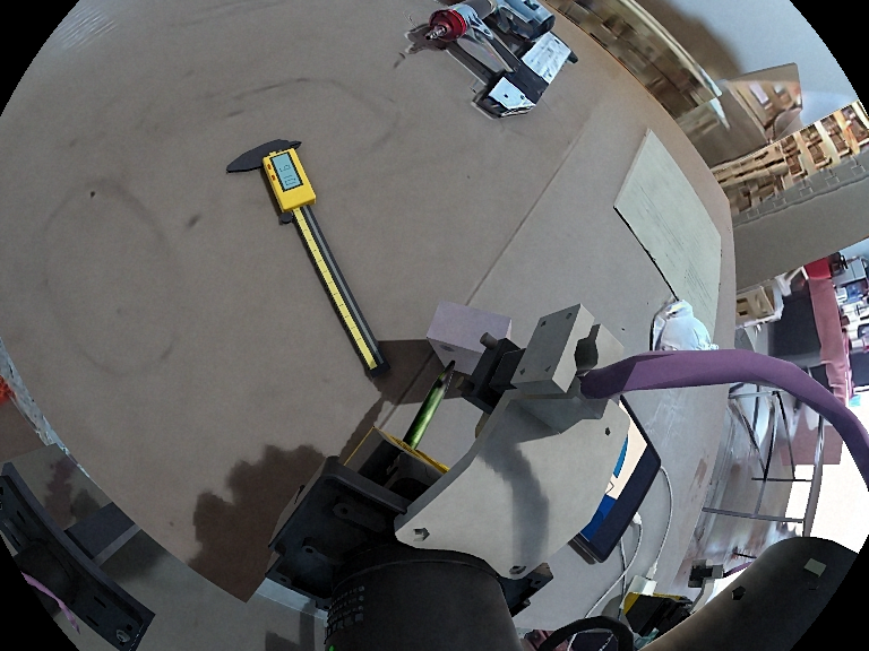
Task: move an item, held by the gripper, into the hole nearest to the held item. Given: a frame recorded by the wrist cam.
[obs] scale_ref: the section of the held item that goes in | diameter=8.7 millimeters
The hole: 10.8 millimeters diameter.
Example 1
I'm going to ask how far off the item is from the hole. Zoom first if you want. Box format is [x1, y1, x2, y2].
[400, 320, 520, 440]
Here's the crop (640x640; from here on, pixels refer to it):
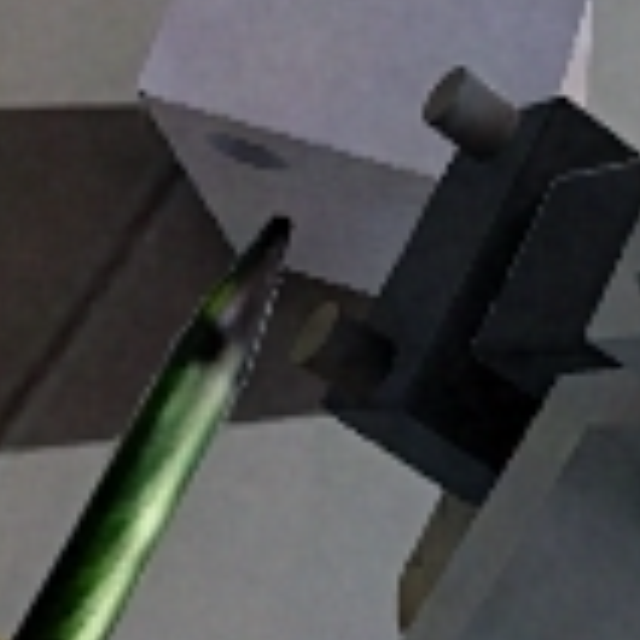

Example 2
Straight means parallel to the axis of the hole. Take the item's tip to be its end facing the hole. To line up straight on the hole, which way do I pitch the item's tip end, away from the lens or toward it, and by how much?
Toward the lens, 9°

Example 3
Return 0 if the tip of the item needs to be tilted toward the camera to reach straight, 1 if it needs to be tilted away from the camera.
0

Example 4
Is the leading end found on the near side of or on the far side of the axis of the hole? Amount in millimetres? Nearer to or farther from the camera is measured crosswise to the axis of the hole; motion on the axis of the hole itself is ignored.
Hard to tell from this view: somewhere between 10 mm to the near side and 3 mm to the far side. A closer look or another angle would help.

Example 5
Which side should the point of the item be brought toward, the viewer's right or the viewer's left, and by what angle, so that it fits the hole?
The viewer's left, 7°

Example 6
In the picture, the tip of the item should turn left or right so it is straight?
left

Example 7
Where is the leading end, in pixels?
(286, 214)

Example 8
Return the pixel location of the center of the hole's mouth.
(245, 152)

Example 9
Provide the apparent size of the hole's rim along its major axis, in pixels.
87

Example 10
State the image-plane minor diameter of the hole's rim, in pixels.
22

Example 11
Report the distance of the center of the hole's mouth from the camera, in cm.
22.0 cm

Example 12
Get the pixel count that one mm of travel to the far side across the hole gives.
2.0

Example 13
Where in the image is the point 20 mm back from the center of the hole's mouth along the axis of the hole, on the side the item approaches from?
(190, 301)

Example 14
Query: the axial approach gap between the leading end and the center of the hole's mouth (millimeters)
6

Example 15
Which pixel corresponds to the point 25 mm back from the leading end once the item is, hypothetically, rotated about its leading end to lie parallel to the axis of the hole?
(215, 407)

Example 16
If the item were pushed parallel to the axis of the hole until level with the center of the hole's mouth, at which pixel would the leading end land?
(303, 166)
